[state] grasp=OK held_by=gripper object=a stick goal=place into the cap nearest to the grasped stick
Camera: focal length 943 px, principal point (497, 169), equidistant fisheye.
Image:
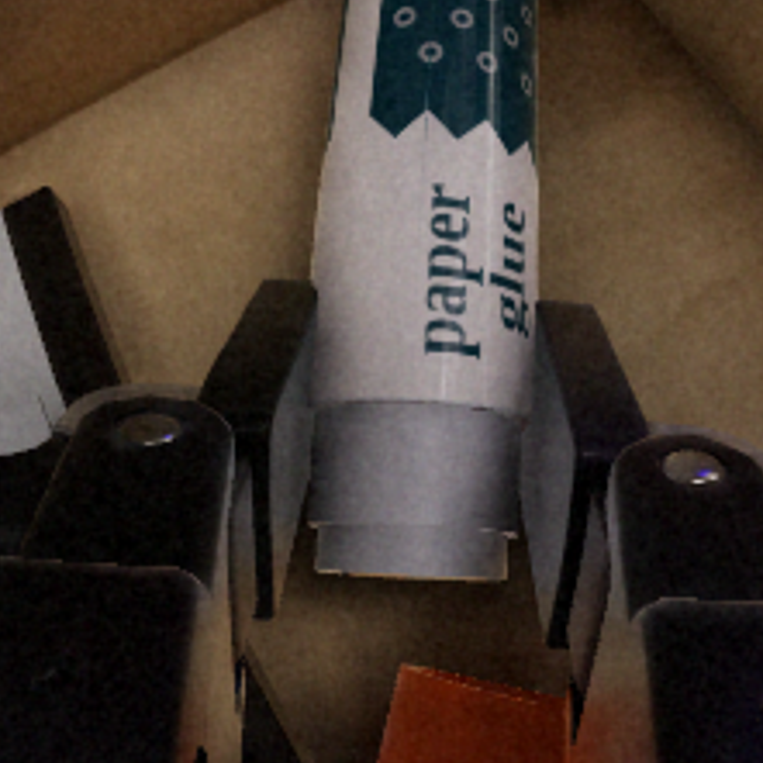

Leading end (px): (411, 576)
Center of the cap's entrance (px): (528, 695)
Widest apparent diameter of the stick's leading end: 192 px
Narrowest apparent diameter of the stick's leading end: 4 px
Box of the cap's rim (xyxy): [417, 668, 639, 718]
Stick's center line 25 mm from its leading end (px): (420, 358)
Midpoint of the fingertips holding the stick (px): (421, 365)
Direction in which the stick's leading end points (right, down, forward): [-0.02, 0.90, -0.44]
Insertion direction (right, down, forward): [-0.24, 0.85, -0.47]

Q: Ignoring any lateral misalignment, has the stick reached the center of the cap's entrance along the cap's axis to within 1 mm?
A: No
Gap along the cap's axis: 9.7 mm
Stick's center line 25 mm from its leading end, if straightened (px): (468, 367)
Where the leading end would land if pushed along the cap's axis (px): (388, 660)

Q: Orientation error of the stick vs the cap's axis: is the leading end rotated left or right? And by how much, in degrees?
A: 13° right

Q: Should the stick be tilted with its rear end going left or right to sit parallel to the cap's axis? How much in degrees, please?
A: 13° right

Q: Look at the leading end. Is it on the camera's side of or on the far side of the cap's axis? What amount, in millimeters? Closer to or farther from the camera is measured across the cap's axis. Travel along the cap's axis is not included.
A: Can't tell exactly from this view: probably between 9.0 mm to the camera's side and 10.0 mm to the far side. I'd look again from closer, or from another side.

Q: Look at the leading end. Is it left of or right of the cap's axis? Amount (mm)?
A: 15.3 mm left

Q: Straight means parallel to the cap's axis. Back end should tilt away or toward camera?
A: away
